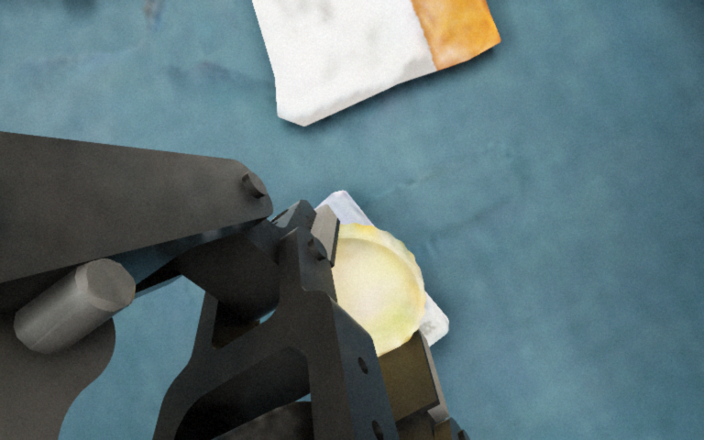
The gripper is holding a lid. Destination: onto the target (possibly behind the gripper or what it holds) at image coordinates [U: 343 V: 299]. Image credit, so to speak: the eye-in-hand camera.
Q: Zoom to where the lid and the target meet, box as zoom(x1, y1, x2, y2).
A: zoom(180, 50, 570, 440)
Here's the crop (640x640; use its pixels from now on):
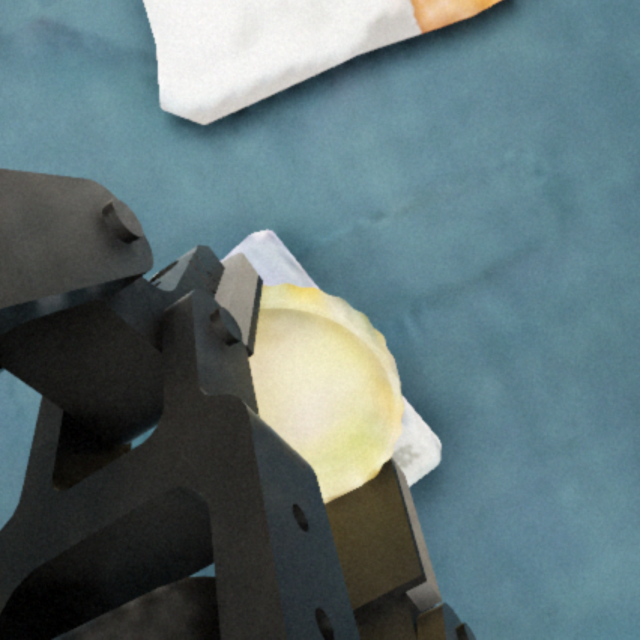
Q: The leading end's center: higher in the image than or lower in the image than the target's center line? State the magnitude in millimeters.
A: 8 mm higher
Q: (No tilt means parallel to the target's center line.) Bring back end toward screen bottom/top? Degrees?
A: Toward screen top, 24.1°
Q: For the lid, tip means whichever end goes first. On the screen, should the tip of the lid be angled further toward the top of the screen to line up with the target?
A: No
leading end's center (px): [284, 386]
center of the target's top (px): [269, 409]
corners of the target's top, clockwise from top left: [103, 356], [254, 231], [445, 466], [284, 594]
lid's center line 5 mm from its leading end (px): [282, 399]
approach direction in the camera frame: [0.09, 0.05, 0.99]
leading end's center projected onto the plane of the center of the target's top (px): [291, 377]
